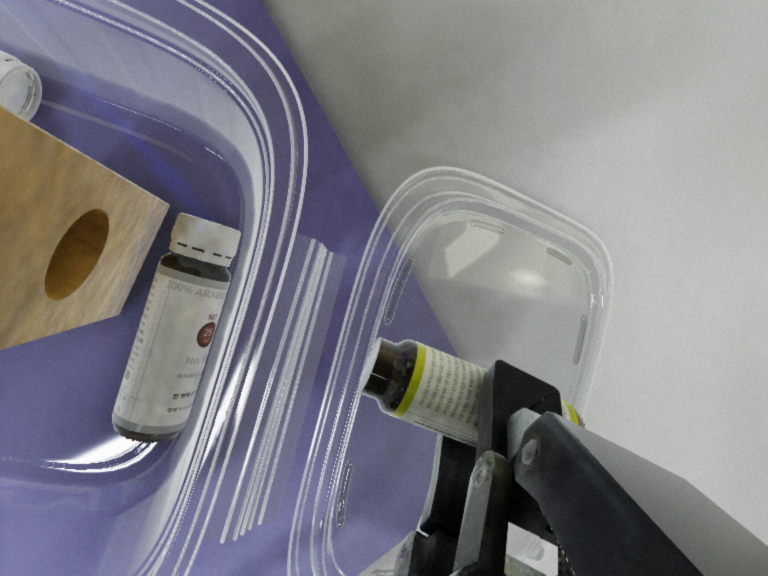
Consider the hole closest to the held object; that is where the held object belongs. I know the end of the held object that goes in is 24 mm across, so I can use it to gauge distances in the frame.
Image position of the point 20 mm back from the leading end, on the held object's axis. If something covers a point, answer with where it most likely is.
(427, 387)
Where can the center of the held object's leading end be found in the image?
(369, 364)
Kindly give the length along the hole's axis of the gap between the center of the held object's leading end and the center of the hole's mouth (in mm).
82.3
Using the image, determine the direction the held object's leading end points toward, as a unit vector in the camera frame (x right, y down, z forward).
[-0.92, -0.38, -0.11]
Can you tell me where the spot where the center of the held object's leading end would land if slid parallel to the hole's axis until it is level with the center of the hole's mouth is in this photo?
(88, 255)
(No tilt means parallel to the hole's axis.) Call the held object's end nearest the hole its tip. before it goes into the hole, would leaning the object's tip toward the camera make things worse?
no
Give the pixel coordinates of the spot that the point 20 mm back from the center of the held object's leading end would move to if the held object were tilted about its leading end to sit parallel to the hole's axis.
(424, 385)
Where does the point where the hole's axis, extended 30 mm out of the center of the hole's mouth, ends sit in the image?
(199, 300)
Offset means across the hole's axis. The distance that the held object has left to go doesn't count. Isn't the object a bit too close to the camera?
No
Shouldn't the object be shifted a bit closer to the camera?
Yes
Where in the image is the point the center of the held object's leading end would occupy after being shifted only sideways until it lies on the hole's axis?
(373, 367)
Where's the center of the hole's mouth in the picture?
(79, 254)
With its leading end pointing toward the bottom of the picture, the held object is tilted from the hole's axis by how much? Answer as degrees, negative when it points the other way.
0
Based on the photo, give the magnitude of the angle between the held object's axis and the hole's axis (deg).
8
